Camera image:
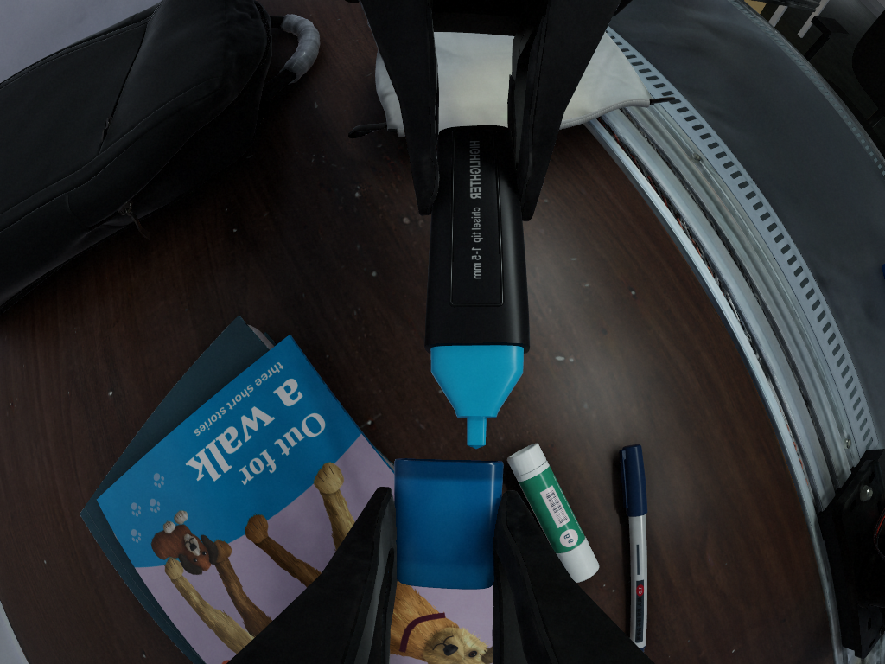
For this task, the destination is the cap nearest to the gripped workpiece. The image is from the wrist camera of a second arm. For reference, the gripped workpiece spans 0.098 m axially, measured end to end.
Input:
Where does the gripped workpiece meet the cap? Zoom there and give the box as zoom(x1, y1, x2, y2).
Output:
zoom(380, 300, 620, 540)
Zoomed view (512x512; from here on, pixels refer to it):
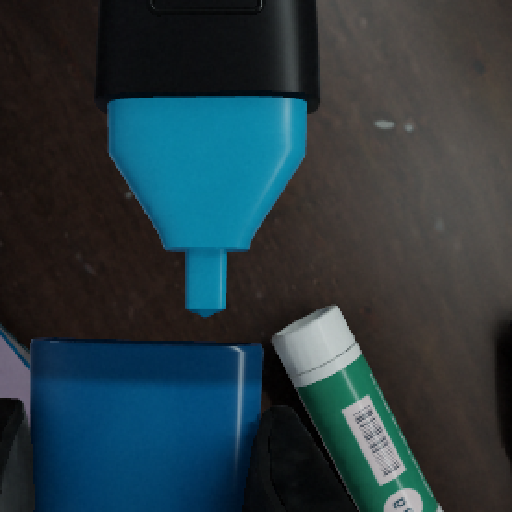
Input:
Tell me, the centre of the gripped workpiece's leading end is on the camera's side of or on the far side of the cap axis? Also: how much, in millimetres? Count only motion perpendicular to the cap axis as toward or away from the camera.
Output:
Can't tell exactly from this view: probably between 8.0 mm to the camera's side and 11.0 mm to the far side. I'd look again from closer, or from another side.
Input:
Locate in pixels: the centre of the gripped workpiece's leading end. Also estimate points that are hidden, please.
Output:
(205, 317)
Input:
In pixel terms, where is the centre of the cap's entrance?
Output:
(147, 342)
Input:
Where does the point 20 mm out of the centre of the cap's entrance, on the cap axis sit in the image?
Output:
(151, 176)
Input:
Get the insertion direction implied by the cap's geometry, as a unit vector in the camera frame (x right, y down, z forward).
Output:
[-0.03, 0.96, -0.27]
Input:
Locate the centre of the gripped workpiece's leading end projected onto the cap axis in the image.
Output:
(148, 316)
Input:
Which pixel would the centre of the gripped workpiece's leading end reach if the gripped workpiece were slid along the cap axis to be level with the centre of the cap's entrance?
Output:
(204, 344)
